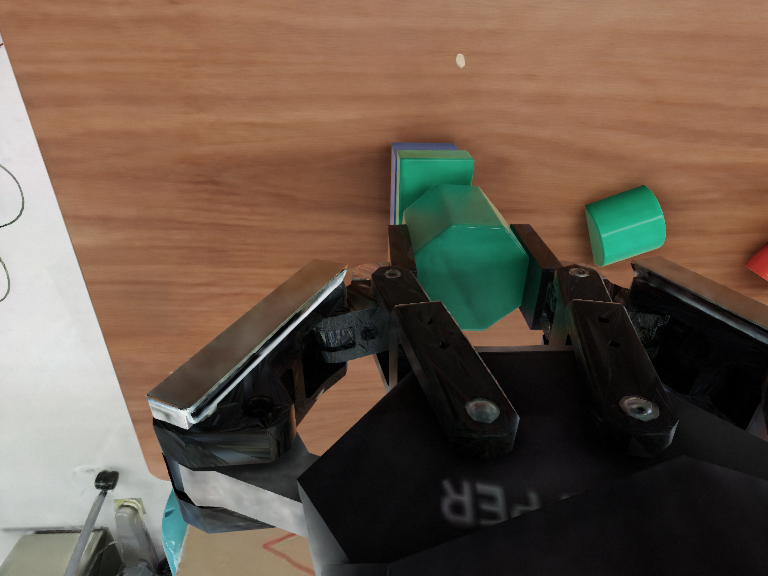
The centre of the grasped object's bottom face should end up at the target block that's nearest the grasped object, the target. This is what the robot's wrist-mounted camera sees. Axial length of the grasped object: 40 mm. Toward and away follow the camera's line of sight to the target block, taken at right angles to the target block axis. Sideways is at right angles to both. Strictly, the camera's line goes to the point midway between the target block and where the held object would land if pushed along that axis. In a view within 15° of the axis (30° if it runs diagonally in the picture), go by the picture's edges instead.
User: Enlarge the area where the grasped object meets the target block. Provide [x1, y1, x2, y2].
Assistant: [310, 160, 560, 410]
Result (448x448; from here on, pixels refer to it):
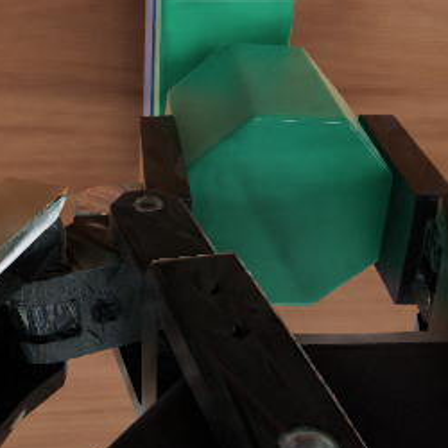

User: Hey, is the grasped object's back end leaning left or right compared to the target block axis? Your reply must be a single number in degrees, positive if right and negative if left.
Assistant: -1

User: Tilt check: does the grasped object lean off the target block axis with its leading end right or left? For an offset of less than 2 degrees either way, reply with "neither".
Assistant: neither
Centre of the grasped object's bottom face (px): x=251, y=129
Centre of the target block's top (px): x=219, y=132
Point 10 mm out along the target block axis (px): x=225, y=150
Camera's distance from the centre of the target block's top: 19.2 cm
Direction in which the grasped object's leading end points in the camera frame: [-0.02, -0.50, 0.87]
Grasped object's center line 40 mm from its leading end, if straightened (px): x=287, y=217
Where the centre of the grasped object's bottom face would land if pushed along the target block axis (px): x=247, y=119
